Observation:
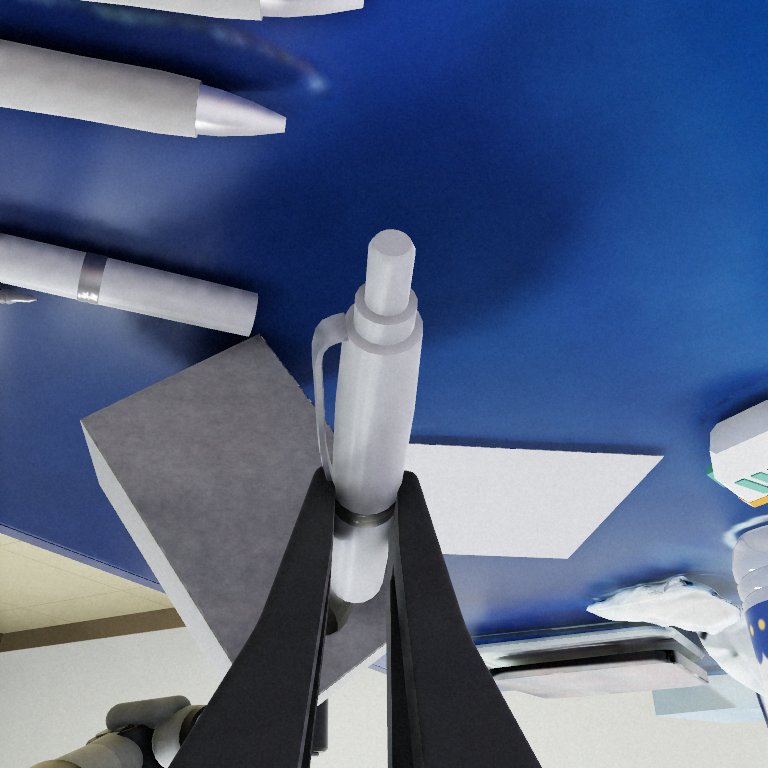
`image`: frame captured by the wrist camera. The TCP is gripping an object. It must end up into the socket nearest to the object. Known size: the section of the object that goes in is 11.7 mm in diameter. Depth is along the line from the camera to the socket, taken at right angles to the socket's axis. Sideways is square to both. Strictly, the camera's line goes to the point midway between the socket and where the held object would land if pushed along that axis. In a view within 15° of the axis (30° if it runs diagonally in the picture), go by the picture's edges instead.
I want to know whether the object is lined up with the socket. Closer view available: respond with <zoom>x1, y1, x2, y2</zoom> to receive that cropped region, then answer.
<zoom>230, 470, 450, 690</zoom>
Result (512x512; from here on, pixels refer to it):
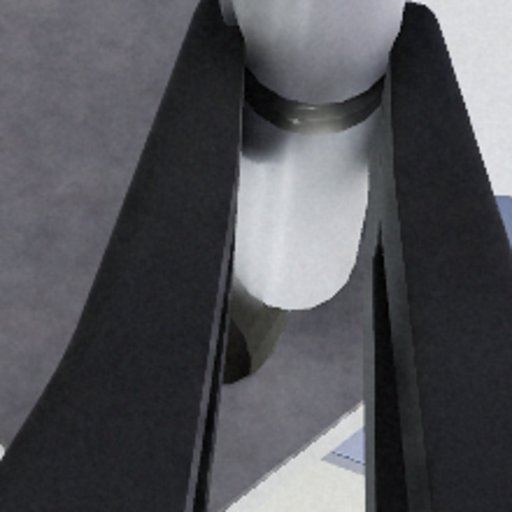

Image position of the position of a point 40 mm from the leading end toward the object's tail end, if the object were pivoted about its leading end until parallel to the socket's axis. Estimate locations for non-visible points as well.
x=386, y=84

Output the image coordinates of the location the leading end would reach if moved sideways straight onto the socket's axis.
x=240, y=246

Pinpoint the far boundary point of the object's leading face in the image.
x=321, y=195

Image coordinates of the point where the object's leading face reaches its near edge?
x=264, y=303

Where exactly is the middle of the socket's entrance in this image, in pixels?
x=211, y=307

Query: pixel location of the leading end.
x=293, y=248

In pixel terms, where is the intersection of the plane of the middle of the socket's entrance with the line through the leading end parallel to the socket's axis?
x=258, y=309

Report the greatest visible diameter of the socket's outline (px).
155 px

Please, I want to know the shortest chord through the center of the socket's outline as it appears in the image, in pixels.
151 px

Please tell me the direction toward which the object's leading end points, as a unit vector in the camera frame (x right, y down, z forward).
[-0.06, 0.58, 0.81]

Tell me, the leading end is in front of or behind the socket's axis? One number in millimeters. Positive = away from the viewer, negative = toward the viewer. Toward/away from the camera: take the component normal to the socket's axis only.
2.2

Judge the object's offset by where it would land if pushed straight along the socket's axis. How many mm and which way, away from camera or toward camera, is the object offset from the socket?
2.2 mm away from the camera.

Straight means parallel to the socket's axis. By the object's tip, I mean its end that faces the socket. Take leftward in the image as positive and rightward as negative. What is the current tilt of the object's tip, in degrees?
-9°

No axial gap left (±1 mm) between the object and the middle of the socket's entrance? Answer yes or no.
no
